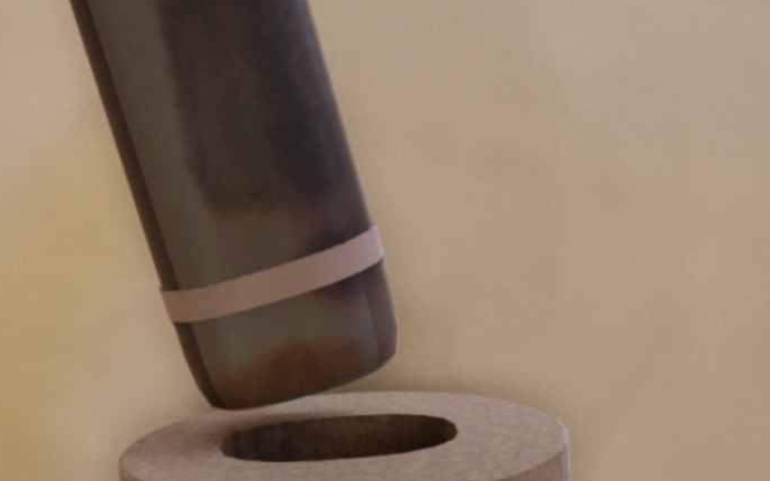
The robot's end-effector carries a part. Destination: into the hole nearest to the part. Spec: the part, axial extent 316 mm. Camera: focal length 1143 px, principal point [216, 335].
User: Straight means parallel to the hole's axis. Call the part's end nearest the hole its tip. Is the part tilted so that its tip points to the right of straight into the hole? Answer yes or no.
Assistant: yes

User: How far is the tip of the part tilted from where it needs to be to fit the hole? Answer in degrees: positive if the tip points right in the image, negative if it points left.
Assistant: +12°

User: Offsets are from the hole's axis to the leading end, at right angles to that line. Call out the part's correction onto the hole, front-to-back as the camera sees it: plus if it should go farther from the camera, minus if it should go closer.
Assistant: -8 mm

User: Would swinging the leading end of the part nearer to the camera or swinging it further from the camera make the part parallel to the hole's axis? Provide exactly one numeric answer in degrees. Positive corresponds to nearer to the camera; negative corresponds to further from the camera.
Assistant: +7

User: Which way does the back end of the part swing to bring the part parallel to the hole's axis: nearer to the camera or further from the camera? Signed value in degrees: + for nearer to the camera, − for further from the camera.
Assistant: -7

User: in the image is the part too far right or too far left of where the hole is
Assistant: too far left

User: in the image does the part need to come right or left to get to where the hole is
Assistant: right

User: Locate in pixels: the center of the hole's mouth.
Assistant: [337, 436]

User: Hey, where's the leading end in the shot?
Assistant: [304, 377]

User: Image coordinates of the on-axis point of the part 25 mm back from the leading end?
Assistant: [254, 214]

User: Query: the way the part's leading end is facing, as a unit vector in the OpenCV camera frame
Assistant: [0.30, 0.93, 0.23]

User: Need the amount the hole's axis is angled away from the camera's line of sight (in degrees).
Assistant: 77°

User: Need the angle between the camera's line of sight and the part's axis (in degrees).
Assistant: 73°

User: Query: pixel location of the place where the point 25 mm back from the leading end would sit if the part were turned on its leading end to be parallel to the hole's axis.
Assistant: [290, 205]

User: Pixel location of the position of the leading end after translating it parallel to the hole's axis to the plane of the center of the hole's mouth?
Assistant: [308, 425]

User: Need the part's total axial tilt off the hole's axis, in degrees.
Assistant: 13°
